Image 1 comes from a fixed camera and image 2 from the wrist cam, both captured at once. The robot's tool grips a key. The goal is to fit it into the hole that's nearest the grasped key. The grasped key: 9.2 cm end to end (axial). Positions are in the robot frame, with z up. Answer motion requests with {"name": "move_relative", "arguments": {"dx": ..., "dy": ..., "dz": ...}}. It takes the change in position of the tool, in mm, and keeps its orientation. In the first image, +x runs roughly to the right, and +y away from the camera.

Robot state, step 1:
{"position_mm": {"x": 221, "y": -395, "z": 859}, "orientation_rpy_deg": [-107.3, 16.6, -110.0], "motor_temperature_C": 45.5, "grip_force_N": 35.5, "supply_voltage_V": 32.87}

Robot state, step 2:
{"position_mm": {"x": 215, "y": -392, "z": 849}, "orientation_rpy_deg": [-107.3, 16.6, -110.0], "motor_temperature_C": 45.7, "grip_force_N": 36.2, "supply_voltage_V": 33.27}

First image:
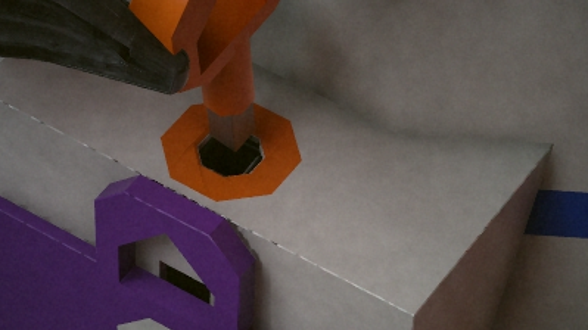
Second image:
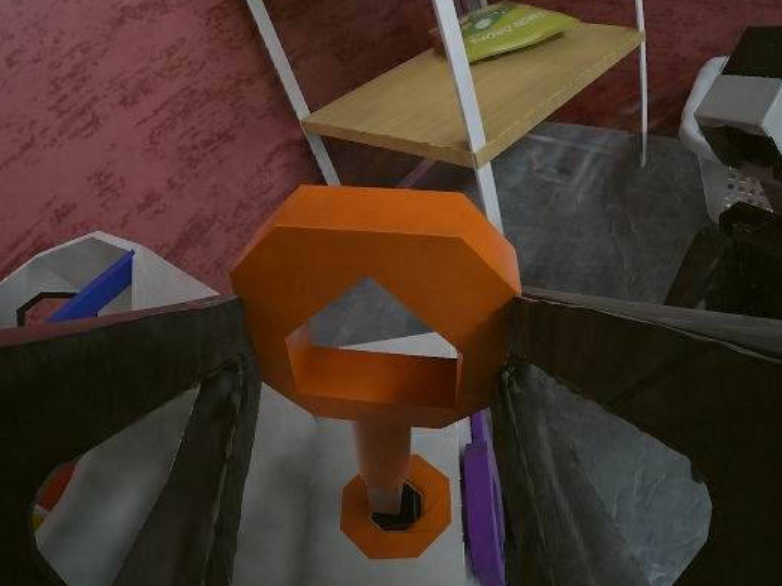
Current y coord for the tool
-392 mm

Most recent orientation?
[-107.3, 16.6, -110.0]

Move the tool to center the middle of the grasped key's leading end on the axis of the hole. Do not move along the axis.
{"name": "move_relative", "arguments": {"dx": 0, "dy": -2, "dz": 0}}
